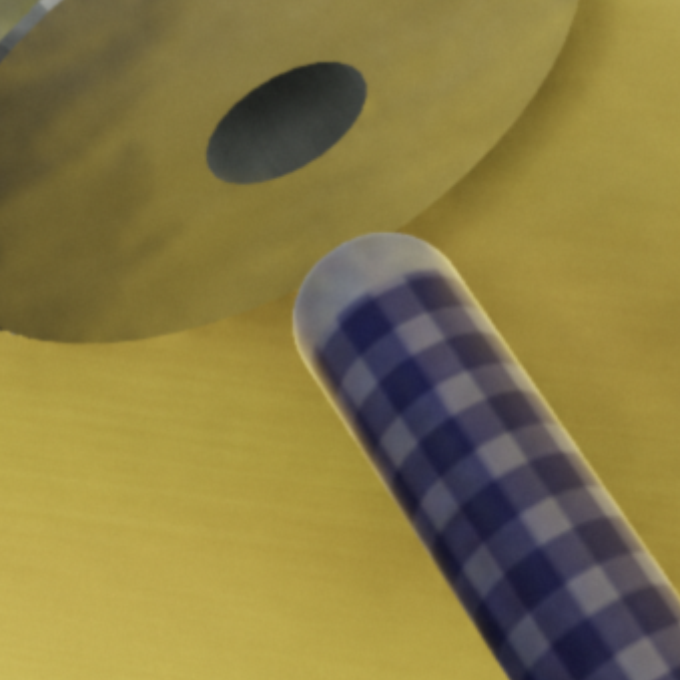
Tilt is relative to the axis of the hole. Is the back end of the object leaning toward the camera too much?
Yes

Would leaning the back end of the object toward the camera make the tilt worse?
Yes

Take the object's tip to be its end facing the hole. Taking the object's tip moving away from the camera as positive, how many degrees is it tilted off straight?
9.5°

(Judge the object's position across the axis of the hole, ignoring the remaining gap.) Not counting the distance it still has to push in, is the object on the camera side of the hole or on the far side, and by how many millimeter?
On the far side, 1.9 mm.

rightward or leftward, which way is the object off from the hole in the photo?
leftward

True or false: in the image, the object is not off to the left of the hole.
False

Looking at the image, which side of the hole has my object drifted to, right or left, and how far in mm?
Left, 2.1 mm
